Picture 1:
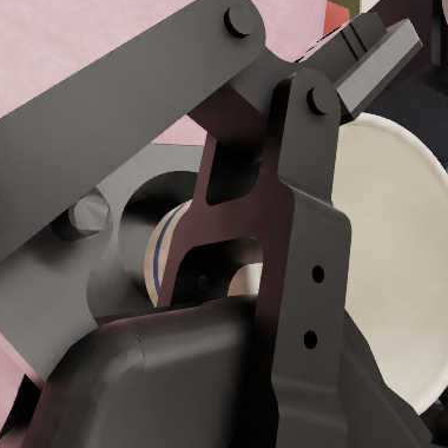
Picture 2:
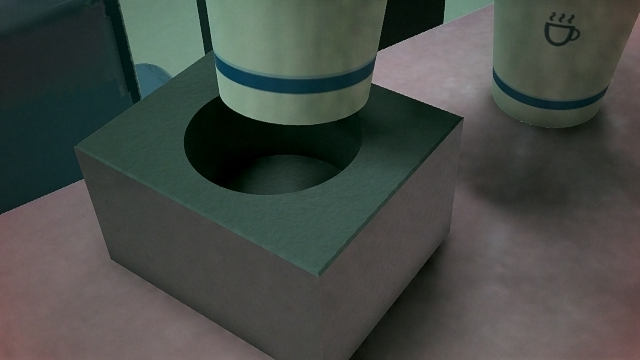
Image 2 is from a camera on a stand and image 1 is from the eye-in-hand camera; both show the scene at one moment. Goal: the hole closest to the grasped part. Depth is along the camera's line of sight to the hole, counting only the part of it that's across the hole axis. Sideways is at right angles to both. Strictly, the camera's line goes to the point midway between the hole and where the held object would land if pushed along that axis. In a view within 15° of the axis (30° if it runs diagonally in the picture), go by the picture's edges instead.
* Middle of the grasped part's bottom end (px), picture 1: (206, 266)
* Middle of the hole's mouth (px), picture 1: (192, 241)
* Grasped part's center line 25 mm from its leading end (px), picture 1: (242, 266)
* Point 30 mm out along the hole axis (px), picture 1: (225, 221)
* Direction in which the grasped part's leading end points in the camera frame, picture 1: [-0.47, 0.12, 0.87]
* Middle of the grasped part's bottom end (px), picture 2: (294, 90)
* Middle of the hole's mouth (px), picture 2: (273, 132)
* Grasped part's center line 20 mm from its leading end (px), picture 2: (295, 36)
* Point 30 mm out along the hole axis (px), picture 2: (267, 59)
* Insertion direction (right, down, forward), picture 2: [0.03, 0.73, 0.68]
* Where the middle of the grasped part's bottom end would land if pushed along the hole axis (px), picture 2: (295, 114)
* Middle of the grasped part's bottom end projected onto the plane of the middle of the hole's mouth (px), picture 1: (196, 271)

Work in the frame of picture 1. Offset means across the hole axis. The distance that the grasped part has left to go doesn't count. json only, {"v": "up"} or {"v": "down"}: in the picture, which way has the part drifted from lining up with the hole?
{"v": "down"}

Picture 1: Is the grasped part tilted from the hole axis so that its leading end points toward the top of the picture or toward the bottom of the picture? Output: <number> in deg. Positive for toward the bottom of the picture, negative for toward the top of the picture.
-11

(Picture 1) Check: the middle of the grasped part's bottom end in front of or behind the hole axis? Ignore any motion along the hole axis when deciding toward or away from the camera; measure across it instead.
In front

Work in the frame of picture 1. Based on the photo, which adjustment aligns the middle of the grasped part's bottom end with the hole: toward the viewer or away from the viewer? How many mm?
5.1 mm away

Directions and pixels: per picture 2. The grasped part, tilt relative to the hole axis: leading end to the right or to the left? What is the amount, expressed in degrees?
5° left
